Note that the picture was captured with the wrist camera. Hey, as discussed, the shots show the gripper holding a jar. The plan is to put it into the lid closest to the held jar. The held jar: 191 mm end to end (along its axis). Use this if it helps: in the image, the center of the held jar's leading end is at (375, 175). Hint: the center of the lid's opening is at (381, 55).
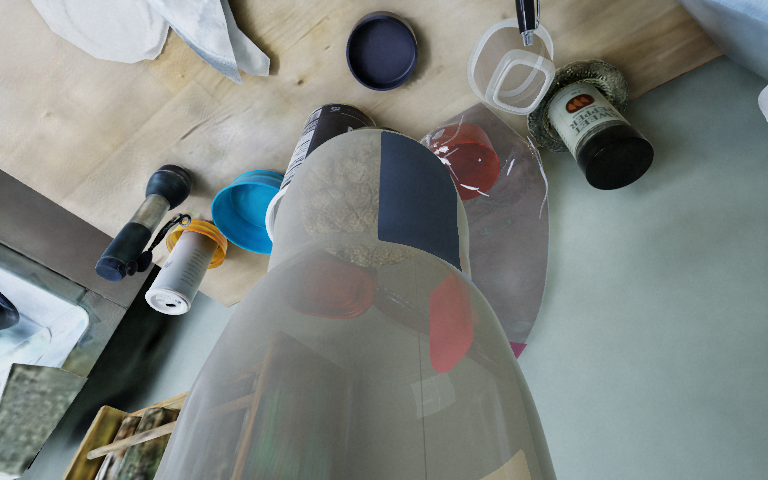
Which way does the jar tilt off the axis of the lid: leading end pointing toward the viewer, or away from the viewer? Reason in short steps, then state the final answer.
Leading end at (375, 175)
50 mm back along its center line: (372, 221)
If it were straight, that would be at (371, 235)
The difference has a component of 12.5 px toward the viewer
At about 1.56 px/mm, that's 12.5 / 1.56 = 8.0 mm
Its tail end leans asin(8.0 / 50) = 9° that way, so its leading end points away from the viewer
=> Away
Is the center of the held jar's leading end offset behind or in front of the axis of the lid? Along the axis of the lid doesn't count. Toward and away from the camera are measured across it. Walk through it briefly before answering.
Leading end at (375, 175), lid at (381, 55)
Gap along the axis ≈ 179.1 mm
Pushed straight in, it lands at (382, 61)
Its miss has a component of 5.5 px away from the viewer
Scale that way ≈ 1.16 px/mm
Offset = 5.5 / 1.16 = 4.7 mm
=> Behind
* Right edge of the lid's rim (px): (415, 58)
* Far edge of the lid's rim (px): (379, 88)
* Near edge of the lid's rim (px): (384, 18)
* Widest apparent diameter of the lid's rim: 70 px
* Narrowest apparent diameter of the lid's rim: 66 px
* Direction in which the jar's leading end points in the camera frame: [0.00, -0.57, 0.82]
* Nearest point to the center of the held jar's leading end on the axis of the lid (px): (374, 167)
